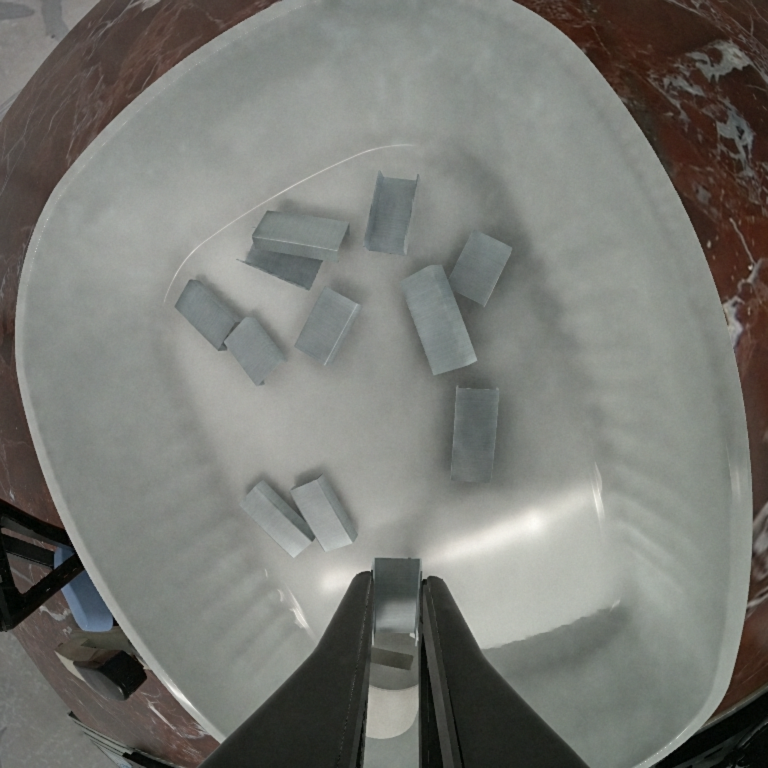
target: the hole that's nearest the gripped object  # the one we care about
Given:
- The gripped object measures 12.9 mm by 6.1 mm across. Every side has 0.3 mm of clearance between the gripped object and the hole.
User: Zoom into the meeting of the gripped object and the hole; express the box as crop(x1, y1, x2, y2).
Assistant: crop(310, 500, 480, 670)
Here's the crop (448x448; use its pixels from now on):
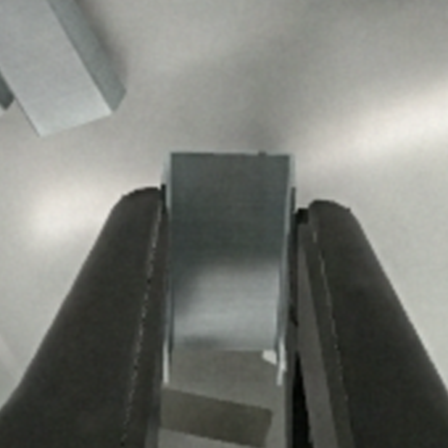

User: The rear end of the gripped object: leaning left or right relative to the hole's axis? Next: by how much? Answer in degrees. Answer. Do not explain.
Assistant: 6.1 degrees left

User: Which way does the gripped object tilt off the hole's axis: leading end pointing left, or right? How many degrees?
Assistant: 6.1 degrees right

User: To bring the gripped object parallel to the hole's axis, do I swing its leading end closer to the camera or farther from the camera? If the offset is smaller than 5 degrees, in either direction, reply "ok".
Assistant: ok

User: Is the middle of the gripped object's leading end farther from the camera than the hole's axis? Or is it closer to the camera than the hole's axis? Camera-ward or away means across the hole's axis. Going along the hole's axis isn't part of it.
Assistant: Farther

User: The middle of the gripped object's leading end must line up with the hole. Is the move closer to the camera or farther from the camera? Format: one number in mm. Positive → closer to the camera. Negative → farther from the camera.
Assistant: 2.1

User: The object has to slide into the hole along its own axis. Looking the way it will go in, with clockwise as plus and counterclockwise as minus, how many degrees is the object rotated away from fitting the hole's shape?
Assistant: -8.8°

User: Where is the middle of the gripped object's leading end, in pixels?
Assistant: [223, 365]

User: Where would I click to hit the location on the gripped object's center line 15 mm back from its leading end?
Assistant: [226, 273]

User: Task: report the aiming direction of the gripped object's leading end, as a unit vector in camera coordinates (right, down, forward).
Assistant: [-0.01, 0.99, 0.15]

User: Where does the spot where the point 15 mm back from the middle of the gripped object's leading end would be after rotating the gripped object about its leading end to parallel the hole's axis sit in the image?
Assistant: [241, 273]

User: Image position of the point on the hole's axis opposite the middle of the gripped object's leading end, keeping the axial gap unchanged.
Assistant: [220, 378]

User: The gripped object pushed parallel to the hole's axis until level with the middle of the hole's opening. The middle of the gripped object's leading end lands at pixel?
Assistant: [214, 406]
